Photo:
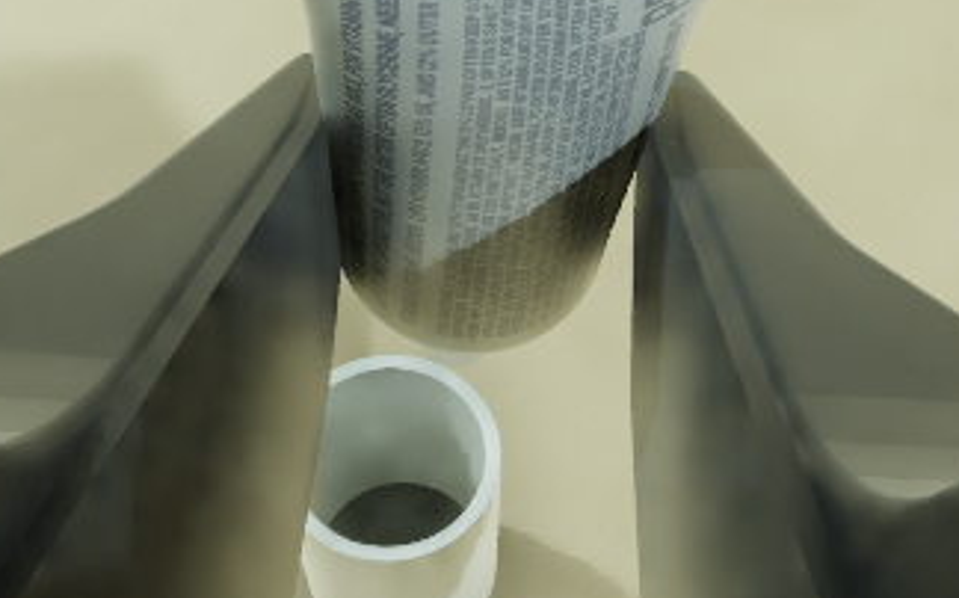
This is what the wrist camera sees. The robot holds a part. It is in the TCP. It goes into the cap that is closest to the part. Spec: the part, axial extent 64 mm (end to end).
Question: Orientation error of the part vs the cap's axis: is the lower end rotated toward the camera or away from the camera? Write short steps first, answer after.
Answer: If it were straight, the part would be seen about 28° from end-on
It's seen about 20° from end-on
Its upper end leans 28 - 20 = 8° toward the camera, so its lower end points away from the camera
Final answer: away

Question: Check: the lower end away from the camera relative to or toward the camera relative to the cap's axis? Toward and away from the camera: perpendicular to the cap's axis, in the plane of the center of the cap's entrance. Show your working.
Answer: Lower end at [456, 317], cap at [388, 455]
Gap along the axis ≈ 14.7 mm
Pushed straight in, it lands at [461, 419]
Its miss has a component of 31.2 px away from the camera
Scale that way ≈ 13.69 px/mm
Offset = 31.2 / 13.69 = 2.3 mm
Final answer: away

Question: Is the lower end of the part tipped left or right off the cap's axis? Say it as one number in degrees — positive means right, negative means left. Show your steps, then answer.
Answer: Lower end at [456, 317]
30 mm back along its center line: [486, 128]
If it were straight, that would be at [444, 59]
The difference has a component of 35.9 px right
At about 18.67 px/mm, that's 35.9 / 18.67 = 1.9 mm
Its upper end leans asin(1.9 / 30) = 4° that way, so its lower end points left
Final answer: -4
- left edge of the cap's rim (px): [292, 462]
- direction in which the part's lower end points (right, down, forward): [-0.05, 0.44, 0.90]
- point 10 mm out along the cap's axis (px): [382, 389]
